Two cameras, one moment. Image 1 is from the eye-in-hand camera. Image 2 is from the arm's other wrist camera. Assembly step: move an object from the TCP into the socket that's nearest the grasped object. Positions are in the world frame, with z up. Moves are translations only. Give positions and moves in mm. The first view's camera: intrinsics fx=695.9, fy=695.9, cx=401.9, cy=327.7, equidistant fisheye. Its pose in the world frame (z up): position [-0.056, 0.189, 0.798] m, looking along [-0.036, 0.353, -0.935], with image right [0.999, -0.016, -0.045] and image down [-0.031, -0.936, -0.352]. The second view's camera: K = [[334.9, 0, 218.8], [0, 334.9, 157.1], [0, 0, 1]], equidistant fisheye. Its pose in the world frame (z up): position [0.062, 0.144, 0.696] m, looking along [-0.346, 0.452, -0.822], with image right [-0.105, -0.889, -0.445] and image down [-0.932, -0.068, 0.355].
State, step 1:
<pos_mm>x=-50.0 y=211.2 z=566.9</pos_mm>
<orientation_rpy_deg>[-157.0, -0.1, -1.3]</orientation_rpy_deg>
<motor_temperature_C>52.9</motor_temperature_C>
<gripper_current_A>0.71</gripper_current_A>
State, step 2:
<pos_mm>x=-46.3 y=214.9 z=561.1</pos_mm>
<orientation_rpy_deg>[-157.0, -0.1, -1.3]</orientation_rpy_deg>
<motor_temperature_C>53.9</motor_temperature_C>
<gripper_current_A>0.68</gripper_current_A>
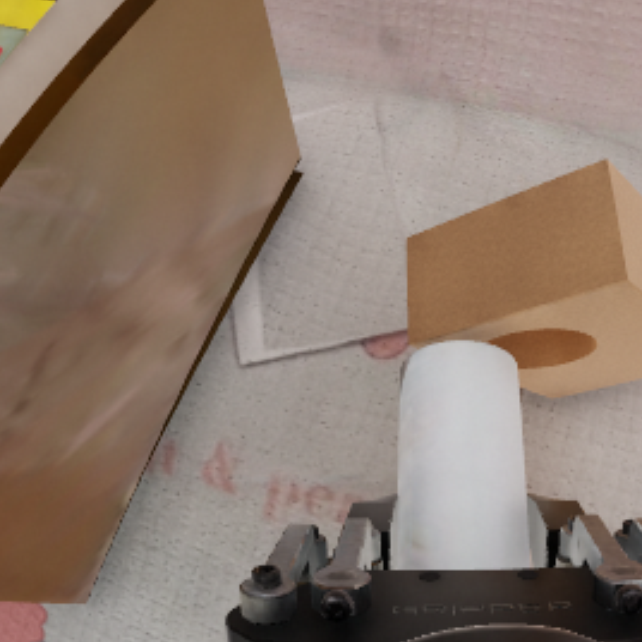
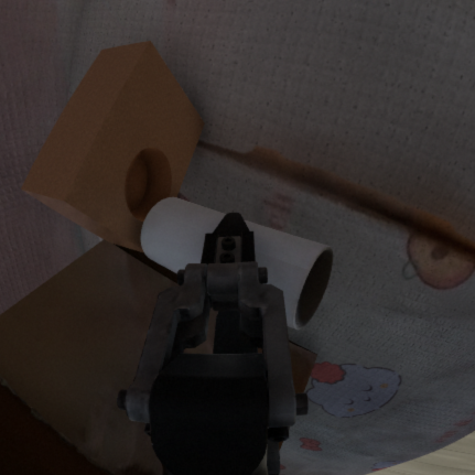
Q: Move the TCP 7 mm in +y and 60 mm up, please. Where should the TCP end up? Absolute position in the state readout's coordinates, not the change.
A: x=-46.3 y=221.9 z=621.1
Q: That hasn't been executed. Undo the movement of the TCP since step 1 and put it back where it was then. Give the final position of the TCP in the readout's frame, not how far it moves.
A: x=-50.0 y=211.2 z=566.9
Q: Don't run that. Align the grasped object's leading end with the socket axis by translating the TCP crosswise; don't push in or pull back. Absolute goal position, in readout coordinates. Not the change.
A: x=-17.2 y=214.9 z=559.1
